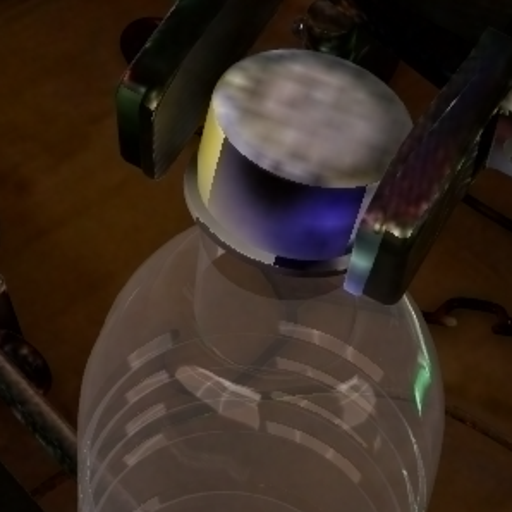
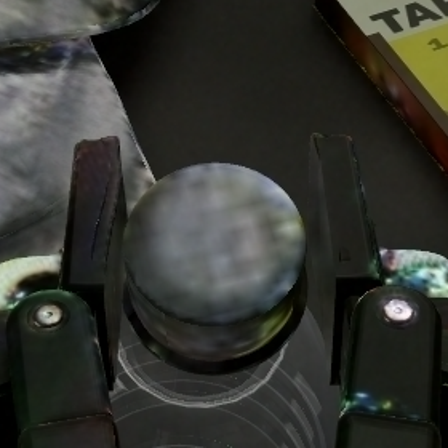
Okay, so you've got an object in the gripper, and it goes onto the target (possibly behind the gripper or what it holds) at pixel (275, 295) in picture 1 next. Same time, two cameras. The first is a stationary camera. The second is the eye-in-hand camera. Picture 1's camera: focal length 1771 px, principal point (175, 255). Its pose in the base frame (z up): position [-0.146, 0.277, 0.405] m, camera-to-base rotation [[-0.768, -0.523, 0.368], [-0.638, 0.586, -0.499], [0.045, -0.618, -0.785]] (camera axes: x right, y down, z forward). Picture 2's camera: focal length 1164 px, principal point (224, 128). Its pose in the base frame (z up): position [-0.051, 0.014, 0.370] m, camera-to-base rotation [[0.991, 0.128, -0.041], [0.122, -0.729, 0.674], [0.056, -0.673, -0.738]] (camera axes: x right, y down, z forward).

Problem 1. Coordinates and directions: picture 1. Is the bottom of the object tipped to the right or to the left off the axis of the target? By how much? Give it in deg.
left, 7 degrees

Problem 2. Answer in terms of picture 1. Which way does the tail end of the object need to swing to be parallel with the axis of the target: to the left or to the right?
left

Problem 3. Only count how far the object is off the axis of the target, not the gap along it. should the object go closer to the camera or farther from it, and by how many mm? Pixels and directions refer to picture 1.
closer to the camera, 4 mm

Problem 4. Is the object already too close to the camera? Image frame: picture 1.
No

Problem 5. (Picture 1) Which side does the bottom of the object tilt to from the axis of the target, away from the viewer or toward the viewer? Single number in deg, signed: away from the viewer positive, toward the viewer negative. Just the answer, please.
-7

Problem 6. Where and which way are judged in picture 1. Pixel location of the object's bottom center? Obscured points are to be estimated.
(288, 202)

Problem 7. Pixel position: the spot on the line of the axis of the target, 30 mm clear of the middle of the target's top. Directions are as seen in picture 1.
(294, 169)

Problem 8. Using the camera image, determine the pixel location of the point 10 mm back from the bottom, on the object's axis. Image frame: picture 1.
(303, 153)

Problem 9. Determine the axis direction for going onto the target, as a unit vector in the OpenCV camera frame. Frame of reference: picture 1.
[-0.05, 0.62, 0.78]

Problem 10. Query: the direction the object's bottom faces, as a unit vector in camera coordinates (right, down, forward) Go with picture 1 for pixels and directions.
[-0.18, 0.69, 0.70]

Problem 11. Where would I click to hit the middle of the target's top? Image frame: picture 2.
(200, 327)

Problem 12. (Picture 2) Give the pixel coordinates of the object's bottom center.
(214, 288)

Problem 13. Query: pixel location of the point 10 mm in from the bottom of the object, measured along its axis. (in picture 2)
(213, 262)

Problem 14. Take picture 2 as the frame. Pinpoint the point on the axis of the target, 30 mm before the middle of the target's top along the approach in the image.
(207, 229)

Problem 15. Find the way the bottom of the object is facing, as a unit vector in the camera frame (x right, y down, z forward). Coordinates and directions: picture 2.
[0.00, 0.54, 0.84]

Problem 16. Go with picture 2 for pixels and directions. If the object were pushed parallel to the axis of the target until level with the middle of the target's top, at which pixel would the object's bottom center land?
(209, 343)

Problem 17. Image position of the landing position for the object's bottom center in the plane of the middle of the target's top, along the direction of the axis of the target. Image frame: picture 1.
(277, 276)

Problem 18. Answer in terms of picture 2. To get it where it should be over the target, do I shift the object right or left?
left

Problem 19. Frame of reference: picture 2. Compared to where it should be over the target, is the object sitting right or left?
right
